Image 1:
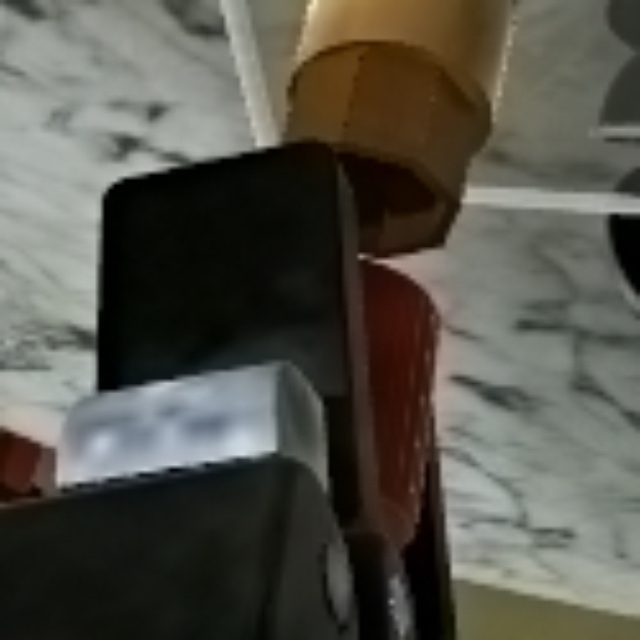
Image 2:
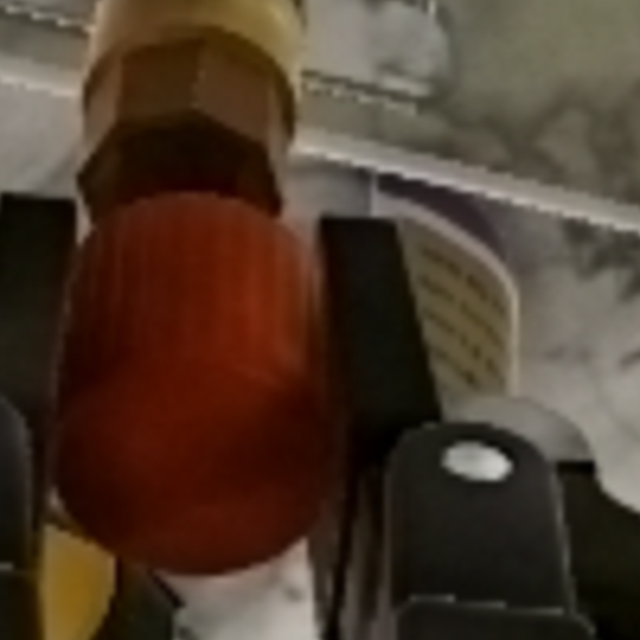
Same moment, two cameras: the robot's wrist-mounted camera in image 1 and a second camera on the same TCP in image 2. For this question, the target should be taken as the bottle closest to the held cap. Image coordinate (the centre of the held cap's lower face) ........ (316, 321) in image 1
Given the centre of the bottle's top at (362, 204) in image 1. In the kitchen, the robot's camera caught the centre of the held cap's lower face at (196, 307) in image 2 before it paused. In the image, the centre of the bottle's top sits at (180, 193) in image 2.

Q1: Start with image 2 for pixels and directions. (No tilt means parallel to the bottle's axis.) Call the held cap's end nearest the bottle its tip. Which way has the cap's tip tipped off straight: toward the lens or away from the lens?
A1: Away from the lens, by 8°.
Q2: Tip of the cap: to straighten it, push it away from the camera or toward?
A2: Toward
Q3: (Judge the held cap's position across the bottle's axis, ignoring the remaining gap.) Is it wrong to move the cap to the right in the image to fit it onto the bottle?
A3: Yes
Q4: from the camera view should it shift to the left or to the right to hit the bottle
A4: to the left
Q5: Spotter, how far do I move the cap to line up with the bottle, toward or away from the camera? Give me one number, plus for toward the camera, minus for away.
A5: +2.9 mm
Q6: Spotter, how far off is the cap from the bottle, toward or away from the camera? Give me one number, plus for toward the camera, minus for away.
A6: -2.9 mm
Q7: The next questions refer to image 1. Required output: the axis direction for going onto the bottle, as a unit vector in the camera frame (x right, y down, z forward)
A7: [0.22, -0.83, 0.51]
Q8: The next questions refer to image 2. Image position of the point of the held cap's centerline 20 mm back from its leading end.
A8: (190, 448)
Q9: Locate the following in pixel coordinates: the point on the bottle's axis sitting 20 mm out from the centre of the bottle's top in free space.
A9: (164, 343)
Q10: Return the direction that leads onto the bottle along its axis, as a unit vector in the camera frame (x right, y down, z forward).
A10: [0.01, -0.64, 0.77]
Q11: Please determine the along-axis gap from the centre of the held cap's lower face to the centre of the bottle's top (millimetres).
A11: 11.9 mm
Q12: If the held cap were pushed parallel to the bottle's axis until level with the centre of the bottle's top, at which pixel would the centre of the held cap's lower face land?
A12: (203, 221)
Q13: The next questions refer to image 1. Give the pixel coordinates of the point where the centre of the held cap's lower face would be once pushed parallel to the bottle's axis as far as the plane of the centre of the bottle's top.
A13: (339, 219)
